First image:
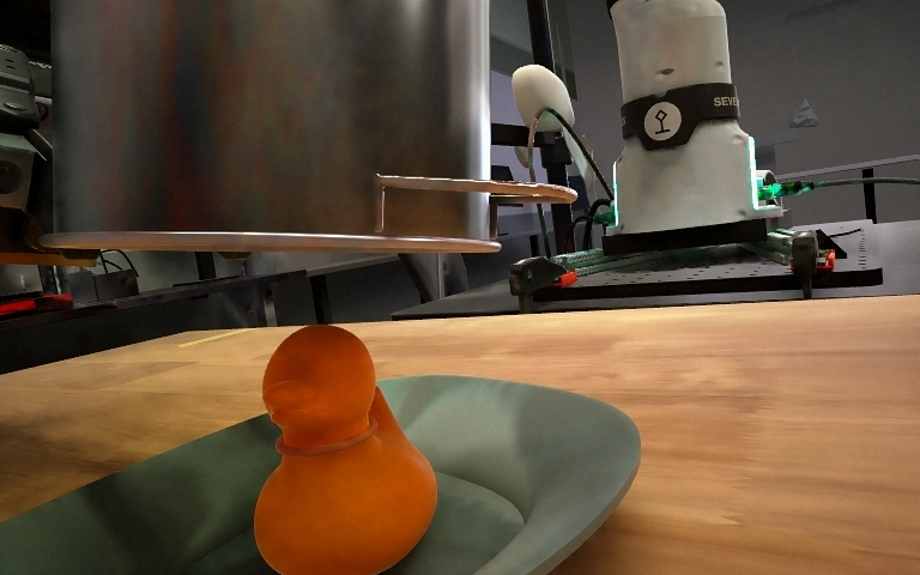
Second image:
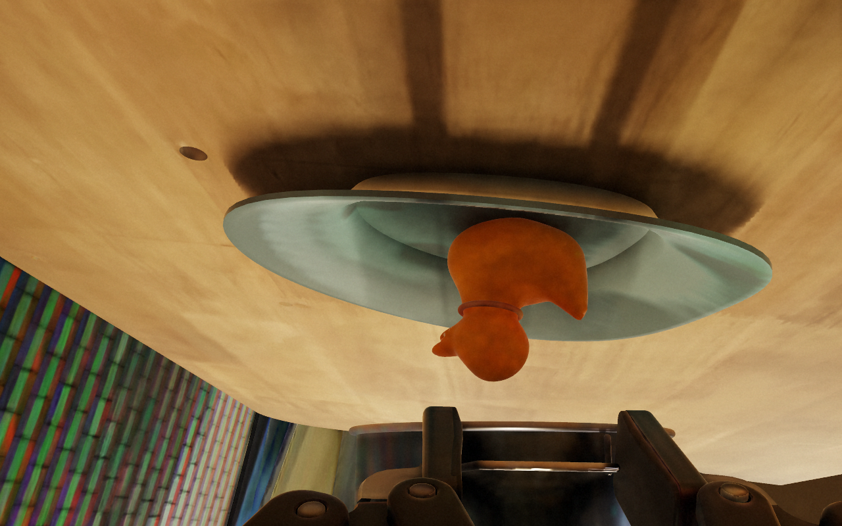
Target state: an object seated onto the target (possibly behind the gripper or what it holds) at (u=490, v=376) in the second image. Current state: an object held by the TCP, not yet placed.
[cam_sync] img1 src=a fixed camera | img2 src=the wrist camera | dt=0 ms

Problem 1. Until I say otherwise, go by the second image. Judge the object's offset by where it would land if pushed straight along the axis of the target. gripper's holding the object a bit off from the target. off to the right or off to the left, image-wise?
to the right

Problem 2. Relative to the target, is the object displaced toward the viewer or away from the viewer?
Toward the viewer

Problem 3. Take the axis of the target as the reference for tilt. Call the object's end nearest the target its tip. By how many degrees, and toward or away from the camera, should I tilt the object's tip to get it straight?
6 degrees, away from the camera.

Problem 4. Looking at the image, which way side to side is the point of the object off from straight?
Left

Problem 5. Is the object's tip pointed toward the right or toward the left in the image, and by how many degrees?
Toward the left, 6°
